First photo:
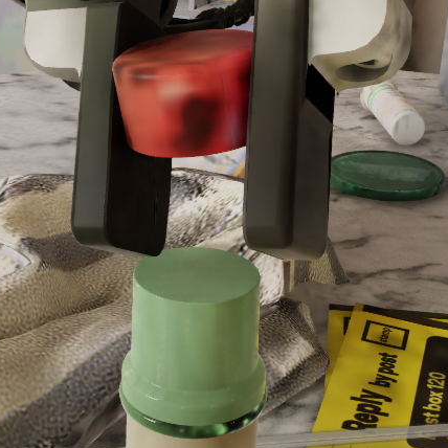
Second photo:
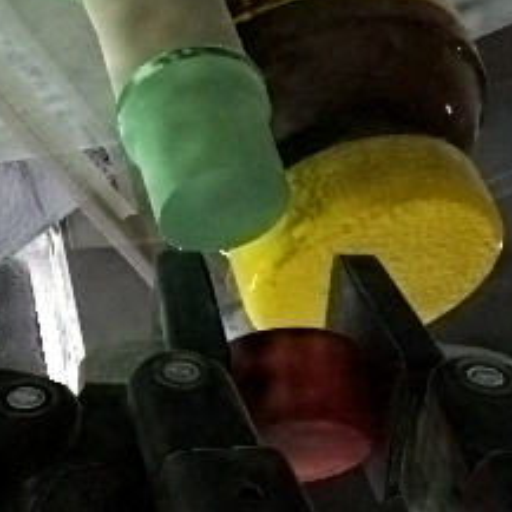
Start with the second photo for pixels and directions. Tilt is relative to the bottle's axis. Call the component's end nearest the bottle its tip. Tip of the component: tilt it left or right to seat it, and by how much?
Left by 9.3°
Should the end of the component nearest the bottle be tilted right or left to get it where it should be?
left
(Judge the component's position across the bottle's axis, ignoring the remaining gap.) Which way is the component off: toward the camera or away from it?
Away from the camera, 4.0 mm.
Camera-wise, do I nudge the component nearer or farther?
nearer
